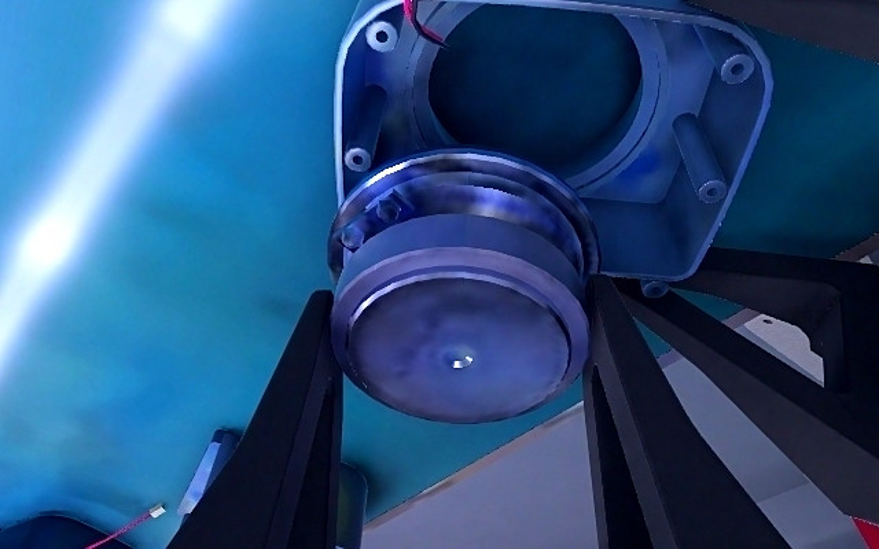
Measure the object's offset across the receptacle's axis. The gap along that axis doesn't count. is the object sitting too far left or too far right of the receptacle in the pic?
too far left
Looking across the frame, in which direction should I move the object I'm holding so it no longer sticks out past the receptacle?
To the right.
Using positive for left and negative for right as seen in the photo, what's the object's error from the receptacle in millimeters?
+15.3 mm
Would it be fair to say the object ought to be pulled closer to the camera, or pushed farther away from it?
pulled
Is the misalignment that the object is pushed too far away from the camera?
Yes
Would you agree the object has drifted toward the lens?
No
